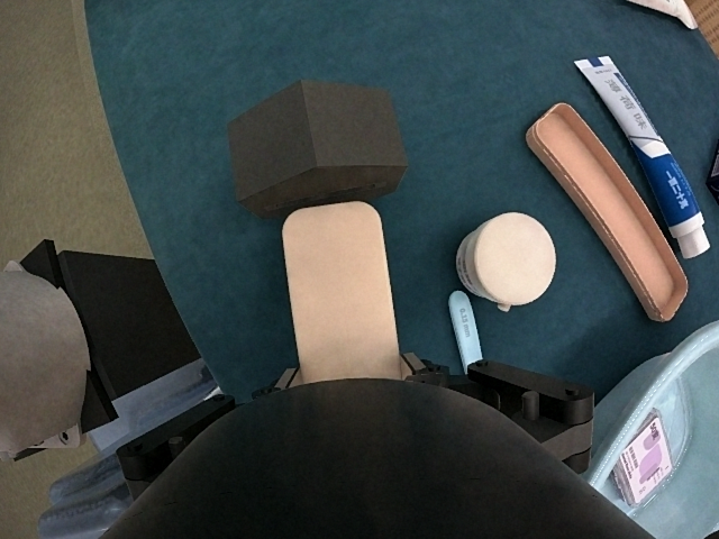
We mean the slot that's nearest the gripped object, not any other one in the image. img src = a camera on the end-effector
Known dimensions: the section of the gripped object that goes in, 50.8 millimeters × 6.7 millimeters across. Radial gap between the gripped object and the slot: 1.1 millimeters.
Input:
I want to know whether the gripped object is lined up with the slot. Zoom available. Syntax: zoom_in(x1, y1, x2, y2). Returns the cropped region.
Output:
zoom_in(210, 130, 500, 420)
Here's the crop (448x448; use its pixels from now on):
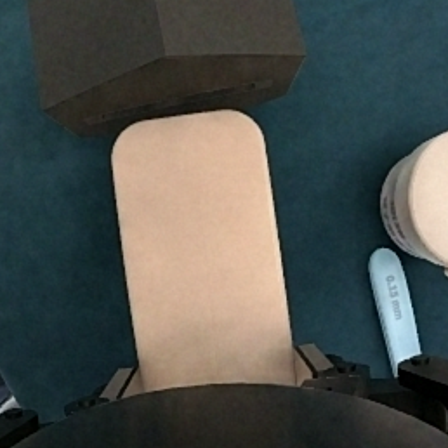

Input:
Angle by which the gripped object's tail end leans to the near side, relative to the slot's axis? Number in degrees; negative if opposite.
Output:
1

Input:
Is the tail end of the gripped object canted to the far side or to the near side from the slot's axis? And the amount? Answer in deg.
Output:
1 deg to the near side

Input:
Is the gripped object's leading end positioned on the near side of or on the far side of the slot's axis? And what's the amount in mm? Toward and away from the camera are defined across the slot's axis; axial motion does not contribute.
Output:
Unclear from this view: somewhere between 4 mm to the near side and 6 mm to the far side. A closer look or another angle would help.

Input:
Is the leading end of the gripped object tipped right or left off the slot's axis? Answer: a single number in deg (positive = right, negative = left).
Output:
4

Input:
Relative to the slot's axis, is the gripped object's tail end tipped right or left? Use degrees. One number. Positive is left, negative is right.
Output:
4

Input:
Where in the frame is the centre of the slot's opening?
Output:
(178, 101)

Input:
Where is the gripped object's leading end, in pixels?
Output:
(183, 115)

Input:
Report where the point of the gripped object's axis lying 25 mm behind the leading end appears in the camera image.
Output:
(192, 189)

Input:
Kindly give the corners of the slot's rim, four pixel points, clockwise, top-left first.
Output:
(99, 115), (256, 82), (254, 89), (105, 120)

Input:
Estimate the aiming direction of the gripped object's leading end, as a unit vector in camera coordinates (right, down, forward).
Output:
[-0.14, -0.99, 0.05]

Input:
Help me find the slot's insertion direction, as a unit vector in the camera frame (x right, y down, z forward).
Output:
[-0.21, -0.98, 0.03]

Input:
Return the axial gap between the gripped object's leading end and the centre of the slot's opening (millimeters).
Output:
6

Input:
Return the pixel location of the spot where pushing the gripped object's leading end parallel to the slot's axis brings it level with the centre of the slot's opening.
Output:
(179, 99)

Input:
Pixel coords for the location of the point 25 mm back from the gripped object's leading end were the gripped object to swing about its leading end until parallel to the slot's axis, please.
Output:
(198, 189)
